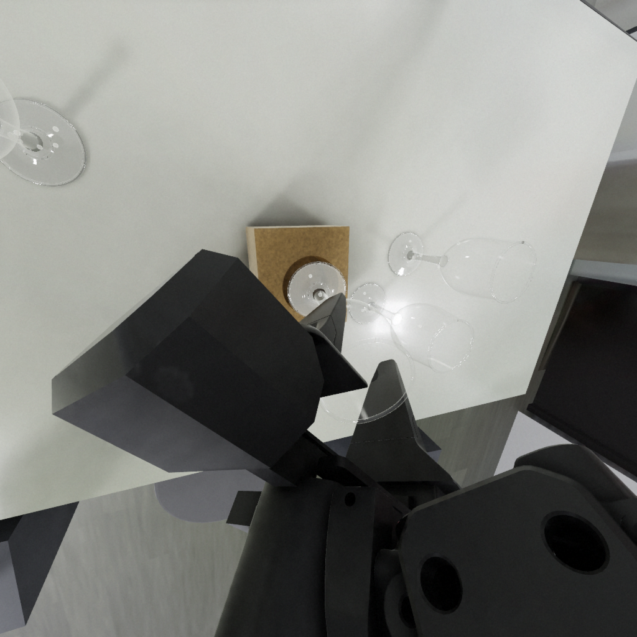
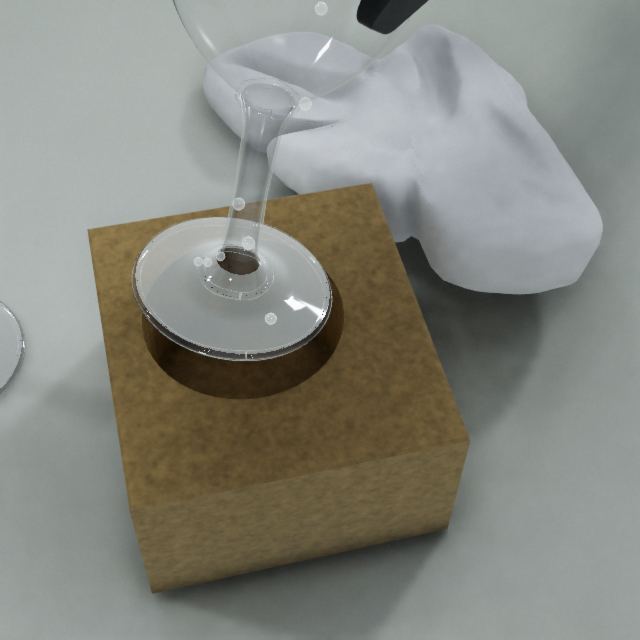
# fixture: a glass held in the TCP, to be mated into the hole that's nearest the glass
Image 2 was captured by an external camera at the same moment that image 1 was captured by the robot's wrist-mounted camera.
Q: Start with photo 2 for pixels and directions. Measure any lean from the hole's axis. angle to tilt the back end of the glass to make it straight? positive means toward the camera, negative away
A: +7°
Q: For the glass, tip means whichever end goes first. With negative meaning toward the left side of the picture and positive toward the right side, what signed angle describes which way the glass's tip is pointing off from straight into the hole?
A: -11°
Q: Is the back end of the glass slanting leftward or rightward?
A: It slants rightward.
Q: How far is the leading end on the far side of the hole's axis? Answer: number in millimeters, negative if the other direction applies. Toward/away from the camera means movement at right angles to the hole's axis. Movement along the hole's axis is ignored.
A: +2.4
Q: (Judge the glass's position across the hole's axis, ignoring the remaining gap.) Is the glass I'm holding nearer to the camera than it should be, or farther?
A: It's farther than it should be.
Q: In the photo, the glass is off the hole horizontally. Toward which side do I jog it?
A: The right side
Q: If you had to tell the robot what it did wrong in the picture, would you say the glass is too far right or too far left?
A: I'd say it's too far left.
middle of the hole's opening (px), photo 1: (311, 286)
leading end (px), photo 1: (317, 290)
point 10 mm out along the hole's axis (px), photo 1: (315, 288)
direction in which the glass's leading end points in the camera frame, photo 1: [-0.17, -0.42, 0.89]
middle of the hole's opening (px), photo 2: (243, 314)
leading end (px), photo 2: (232, 288)
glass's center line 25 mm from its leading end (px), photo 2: (246, 220)
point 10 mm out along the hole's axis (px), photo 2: (241, 292)
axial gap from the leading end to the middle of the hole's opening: 9.0 mm
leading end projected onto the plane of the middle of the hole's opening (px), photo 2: (234, 308)
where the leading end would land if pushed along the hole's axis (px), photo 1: (313, 288)
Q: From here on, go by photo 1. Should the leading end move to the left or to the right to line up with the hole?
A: left
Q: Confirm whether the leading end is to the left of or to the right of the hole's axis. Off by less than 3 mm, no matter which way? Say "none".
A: none
